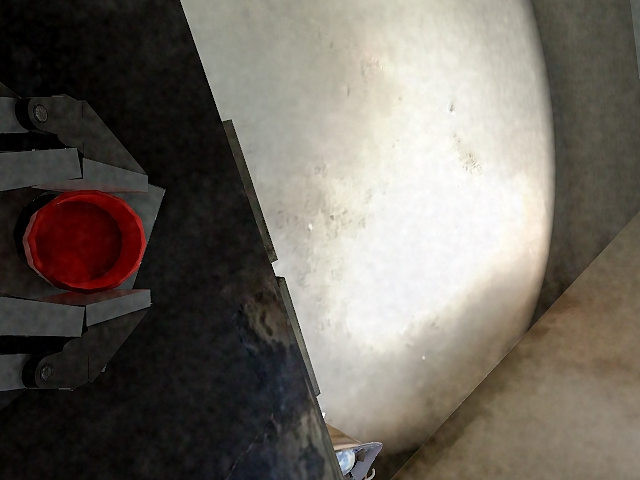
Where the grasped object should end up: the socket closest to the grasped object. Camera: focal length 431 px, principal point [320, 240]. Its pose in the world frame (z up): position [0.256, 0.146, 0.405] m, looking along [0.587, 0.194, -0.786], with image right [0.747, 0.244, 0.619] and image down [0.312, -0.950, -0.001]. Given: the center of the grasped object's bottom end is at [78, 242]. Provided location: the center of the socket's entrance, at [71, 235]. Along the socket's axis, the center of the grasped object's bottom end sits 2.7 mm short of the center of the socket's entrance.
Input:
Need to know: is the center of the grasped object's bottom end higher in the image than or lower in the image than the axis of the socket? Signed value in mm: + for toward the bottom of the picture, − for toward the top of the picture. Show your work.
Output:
Leading end at [78, 242], socket at [71, 235]
Gap along the axis ≈ 2.7 mm
Pushed straight in, it lands at [76, 242]
Its miss has a component of 6.6 px toward the bottom of the picture
Scale that way ≈ 2.54 px/mm
Offset = 6.6 / 2.54 = 2.6 mm
Answer: 2.6

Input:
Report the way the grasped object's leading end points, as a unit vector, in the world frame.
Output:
[0.00, -0.01, -1.00]

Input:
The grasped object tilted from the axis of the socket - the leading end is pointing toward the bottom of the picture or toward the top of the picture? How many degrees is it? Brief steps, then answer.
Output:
Leading end at [78, 242]
20 mm back along its center line: [87, 242]
If it were straight, that would be at [88, 242]
The difference has a component of 0.5 px toward the top of the picture
At about 2.83 px/mm, that's 0.5 / 2.83 = 0.2 mm
Its tail end leans asin(0.2 / 20) = 1° that way, so its leading end points toward the bottom of the picture
Answer: 1° down

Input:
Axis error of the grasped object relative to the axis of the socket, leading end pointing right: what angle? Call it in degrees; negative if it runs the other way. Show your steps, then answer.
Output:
Leading end at [78, 242]
20 mm back along its center line: [87, 242]
If it were straight, that would be at [88, 242]
The difference has a component of 0.1 px left
At about 3.17 px/mm, that's 0.1 / 3.17 = 0.0 mm
Its tail end leans asin(0.0 / 20) = 0° that way
Answer: 0

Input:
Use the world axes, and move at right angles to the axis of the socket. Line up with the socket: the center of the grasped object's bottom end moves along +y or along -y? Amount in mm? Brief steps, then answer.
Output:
Move right ≈ -1.9 mm, along [0.95, 0.31, 0.00]
Move toward the bottom of the picture ≈ -2.6 mm, along [0.31, -0.95, 0.00]
y: -1.9 × 0.31 + -2.6 × -0.95 = 1.9 mm
Answer: 1.9 mm +y

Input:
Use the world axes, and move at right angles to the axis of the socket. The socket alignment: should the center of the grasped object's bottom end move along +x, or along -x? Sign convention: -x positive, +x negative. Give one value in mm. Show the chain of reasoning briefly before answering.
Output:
Move right ≈ -1.9 mm, along [0.95, 0.31, 0.00]
Move toward the bottom of the picture ≈ -2.6 mm, along [0.31, -0.95, 0.00]
x: -1.9 × 0.95 + -2.6 × 0.31 = -2.6 mm
Answer: 2.6

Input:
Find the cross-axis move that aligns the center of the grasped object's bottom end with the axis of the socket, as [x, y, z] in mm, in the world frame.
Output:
[-2.6, 1.9, 0.0]

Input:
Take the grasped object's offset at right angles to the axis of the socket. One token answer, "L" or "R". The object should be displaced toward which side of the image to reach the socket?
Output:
L
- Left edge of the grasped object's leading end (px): [21, 242]
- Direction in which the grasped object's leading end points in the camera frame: [-0.62, 0.01, 0.79]
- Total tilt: 0°
